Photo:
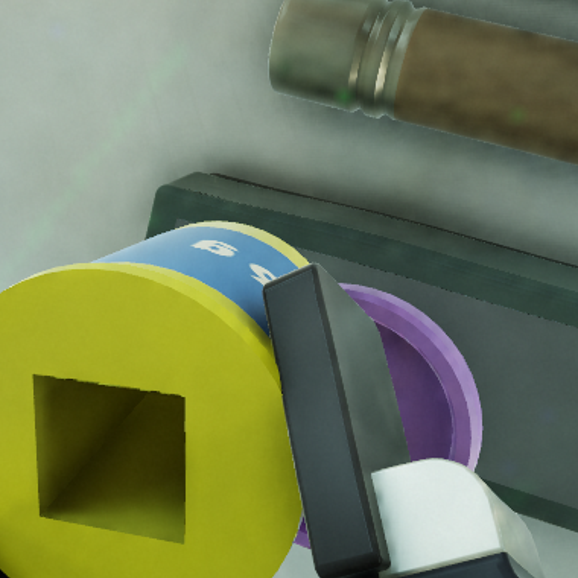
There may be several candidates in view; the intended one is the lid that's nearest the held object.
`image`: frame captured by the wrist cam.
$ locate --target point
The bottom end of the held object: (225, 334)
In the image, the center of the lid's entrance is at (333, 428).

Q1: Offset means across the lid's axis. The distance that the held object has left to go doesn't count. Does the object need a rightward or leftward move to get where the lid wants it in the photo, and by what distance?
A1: Rightward, 12.4 mm
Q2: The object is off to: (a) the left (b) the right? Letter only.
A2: a
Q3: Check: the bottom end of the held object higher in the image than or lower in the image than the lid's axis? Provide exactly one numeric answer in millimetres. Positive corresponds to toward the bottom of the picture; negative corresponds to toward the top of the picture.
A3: -22.6
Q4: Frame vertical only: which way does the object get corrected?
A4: Toward the bottom
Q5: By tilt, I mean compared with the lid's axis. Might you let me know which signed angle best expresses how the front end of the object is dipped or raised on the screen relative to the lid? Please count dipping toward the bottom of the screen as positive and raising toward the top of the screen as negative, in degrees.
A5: -5°
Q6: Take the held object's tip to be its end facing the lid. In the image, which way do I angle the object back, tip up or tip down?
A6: Tip down
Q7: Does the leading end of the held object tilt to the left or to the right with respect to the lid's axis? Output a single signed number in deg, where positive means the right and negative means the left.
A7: -5
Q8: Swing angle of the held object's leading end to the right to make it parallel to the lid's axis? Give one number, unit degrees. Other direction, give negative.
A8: 5
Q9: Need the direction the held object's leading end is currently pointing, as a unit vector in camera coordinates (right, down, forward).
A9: [0.32, -0.32, 0.89]
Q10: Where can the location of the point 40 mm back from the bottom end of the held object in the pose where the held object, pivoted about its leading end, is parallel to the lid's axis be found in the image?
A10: (112, 419)
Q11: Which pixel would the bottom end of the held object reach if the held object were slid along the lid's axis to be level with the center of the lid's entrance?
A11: (270, 300)
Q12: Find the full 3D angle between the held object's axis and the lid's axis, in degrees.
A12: 7°
